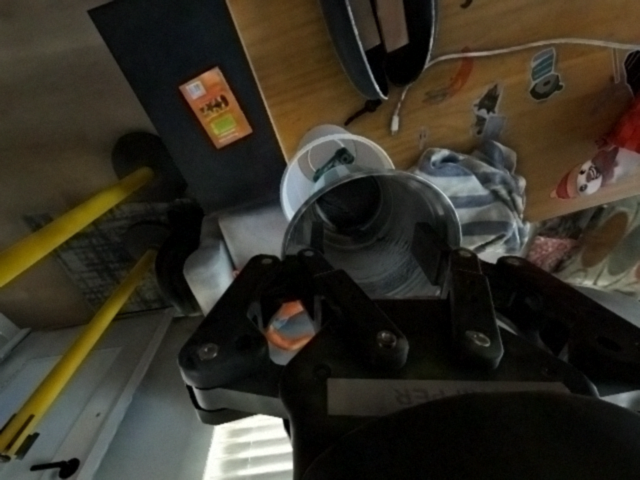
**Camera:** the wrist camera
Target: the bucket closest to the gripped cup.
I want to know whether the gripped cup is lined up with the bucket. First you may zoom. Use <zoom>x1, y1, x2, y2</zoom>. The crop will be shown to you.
<zoom>170, 110, 480, 420</zoom>
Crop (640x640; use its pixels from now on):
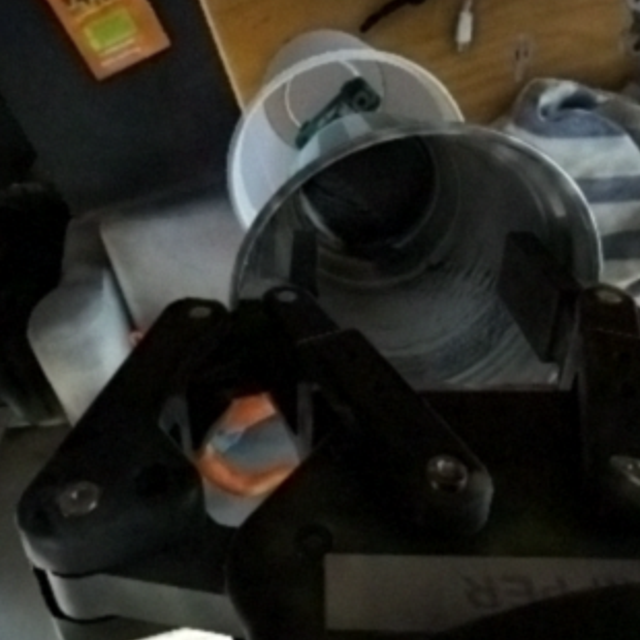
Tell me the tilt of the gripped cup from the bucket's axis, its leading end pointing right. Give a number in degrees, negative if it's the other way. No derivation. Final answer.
1
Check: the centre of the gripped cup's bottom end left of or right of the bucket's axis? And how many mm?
Right, 5.8 mm
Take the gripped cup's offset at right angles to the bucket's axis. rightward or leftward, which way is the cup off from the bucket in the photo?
rightward
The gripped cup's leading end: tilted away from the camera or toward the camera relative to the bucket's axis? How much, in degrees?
Away, 9 deg
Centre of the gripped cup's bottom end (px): (363, 181)
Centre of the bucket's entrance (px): (349, 179)
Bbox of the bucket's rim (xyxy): [234, 59, 464, 274]
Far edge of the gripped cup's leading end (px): (383, 240)
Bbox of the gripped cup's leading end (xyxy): [296, 112, 431, 244]
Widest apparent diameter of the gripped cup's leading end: 138 px
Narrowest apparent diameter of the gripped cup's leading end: 129 px
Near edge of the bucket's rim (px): (310, 67)
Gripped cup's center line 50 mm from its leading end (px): (376, 218)
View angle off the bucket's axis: 25 deg
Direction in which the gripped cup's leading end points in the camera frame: [-0.01, -0.42, 0.91]
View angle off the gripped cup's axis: 17 deg
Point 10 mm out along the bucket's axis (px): (352, 188)
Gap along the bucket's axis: 4.6 mm
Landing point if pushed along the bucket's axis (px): (362, 177)
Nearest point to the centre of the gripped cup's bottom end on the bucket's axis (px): (351, 183)
